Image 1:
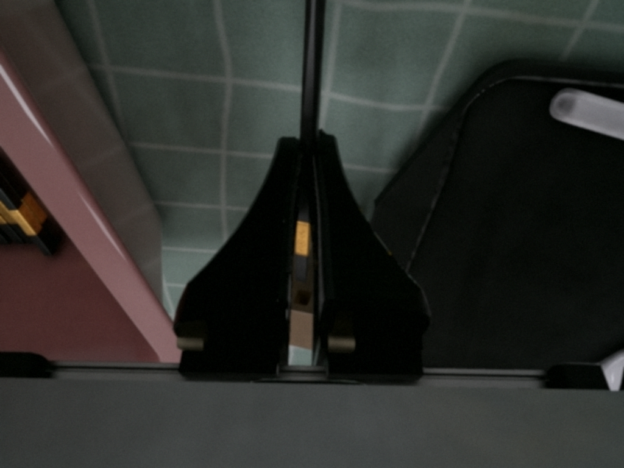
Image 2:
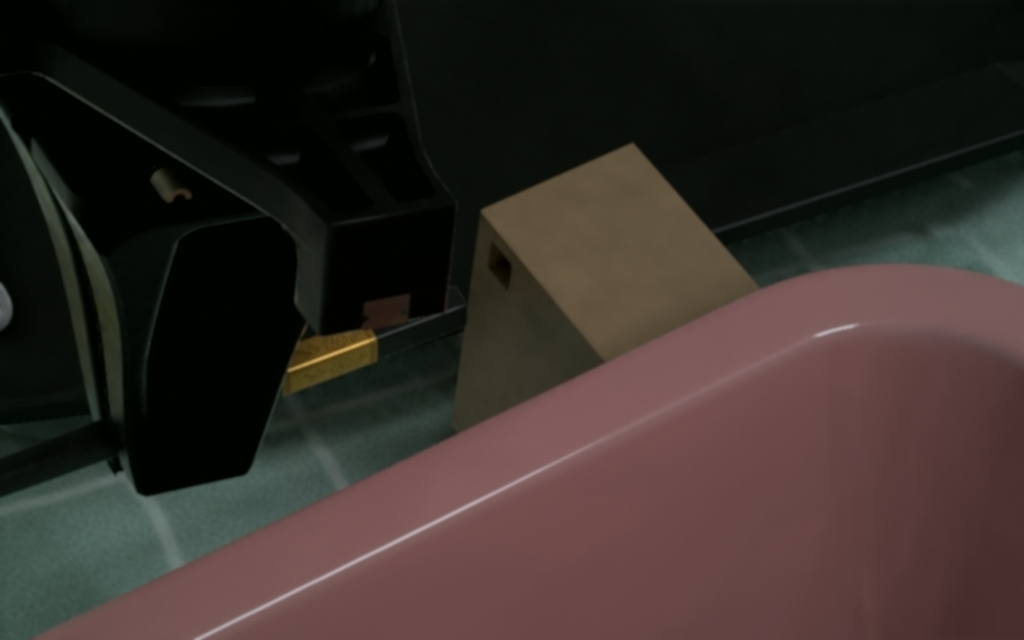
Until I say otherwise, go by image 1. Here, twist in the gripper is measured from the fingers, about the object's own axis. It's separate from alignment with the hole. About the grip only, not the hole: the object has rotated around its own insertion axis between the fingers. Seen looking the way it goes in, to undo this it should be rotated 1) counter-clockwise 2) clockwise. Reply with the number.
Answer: 1

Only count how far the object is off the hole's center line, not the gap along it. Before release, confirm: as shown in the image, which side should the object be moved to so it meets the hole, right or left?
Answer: Left

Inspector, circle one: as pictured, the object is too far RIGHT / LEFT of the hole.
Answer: Right

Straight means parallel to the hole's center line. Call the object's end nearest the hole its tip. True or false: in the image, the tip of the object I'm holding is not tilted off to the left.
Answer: False

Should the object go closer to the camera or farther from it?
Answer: Closer
